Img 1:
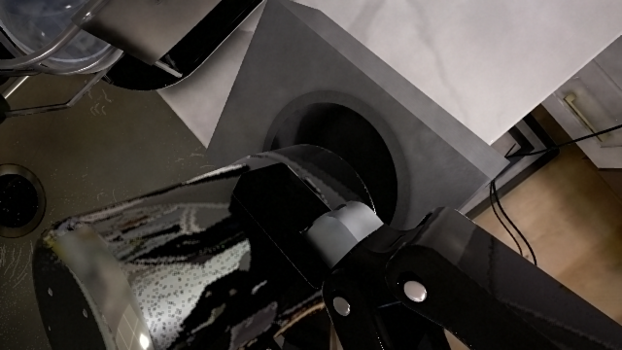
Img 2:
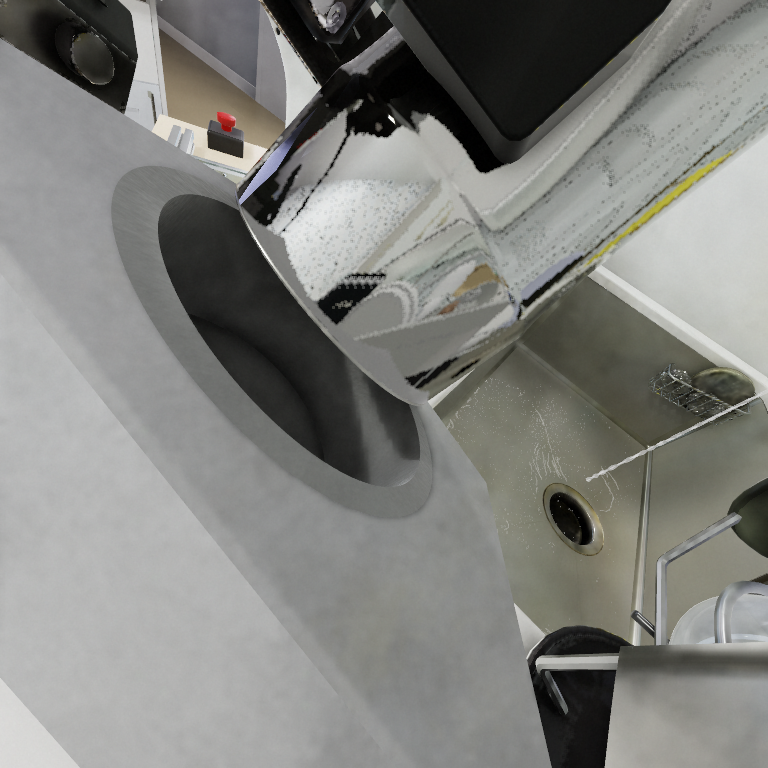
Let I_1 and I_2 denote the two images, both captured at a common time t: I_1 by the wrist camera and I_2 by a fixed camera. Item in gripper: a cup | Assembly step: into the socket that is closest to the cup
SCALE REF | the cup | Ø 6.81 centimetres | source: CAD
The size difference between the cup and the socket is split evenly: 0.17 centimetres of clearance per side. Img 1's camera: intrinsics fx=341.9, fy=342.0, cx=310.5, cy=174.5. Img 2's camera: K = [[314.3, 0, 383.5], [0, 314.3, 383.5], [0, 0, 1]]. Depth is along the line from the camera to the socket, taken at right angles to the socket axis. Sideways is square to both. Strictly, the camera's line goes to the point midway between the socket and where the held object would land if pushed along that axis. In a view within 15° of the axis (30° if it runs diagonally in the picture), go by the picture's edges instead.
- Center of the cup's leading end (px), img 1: (311, 216)
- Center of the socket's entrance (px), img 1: (324, 181)
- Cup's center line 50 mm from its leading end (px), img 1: (226, 259)
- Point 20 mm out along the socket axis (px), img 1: (296, 191)
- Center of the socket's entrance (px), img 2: (328, 338)
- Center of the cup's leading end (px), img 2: (349, 300)
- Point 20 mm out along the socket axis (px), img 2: (398, 282)
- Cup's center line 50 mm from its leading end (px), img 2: (515, 155)
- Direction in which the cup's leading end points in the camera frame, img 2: [-0.77, 0.57, 0.28]
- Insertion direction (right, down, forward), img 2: [-0.79, 0.55, 0.28]
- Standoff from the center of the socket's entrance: 6 mm
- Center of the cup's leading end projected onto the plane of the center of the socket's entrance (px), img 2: (332, 313)
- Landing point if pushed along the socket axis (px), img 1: (318, 213)
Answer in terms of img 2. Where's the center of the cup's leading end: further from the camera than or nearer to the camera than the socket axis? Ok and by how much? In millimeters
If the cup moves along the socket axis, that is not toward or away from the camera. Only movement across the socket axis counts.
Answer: Further, 16 mm
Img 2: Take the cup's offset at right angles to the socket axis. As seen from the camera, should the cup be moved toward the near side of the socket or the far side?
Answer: near
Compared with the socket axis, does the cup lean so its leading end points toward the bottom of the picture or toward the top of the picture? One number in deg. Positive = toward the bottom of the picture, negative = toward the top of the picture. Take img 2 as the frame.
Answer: 1
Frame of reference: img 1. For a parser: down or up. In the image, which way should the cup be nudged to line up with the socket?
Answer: up
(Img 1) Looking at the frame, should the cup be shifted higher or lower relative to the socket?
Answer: Higher
